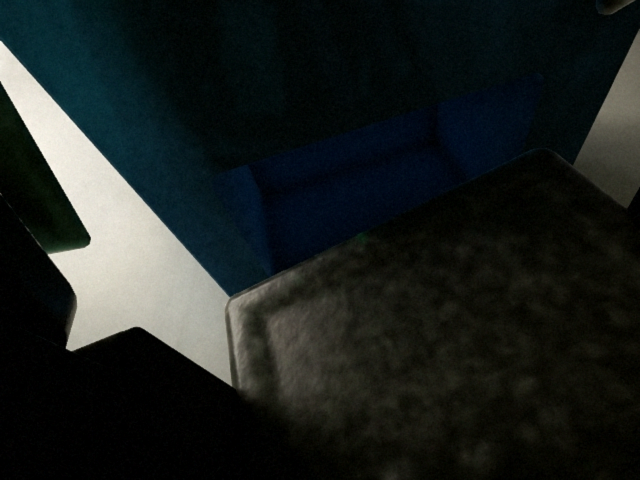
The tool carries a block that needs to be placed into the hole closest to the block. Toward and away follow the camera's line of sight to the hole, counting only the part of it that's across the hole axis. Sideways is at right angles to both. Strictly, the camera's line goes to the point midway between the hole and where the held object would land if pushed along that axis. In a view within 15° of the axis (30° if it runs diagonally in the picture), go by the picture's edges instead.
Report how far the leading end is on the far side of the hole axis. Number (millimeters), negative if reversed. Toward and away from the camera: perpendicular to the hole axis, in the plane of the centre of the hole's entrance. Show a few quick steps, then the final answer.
Leading end at (392, 271), hole at (382, 203)
Gap along the axis ≈ 11.2 mm
Pushed straight in, it lands at (372, 226)
Its miss has a component of 15.9 px away from the camera
Scale that way ≈ 3.41 px/mm
Offset = 15.9 / 3.41 = 4.7 mm
Final answer: +4.7

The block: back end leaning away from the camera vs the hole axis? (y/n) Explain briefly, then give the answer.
Leading end at (392, 271)
20 mm back along its center line: (451, 387)
If it were straight, that would be at (444, 389)
The difference has a component of 1.2 px away from the camera
At about 1.66 px/mm, that's 1.2 / 1.66 = 0.7 mm
Its back end leans asin(0.7 / 20) = 2° that way, so its leading end points toward the camera
Final answer: Yes

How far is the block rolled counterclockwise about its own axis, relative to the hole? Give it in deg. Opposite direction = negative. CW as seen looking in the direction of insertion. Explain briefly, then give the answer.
Across its leading end, its midline runs from (269, 328) to (529, 207)
Matched to the hole, that would run from (259, 319) to (524, 223)
So it's rolled about 10° counterclockwise
Final answer: +10

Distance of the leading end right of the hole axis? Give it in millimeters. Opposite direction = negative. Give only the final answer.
-3.5

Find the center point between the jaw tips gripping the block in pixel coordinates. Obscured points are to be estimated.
(460, 448)

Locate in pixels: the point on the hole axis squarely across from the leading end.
(405, 249)
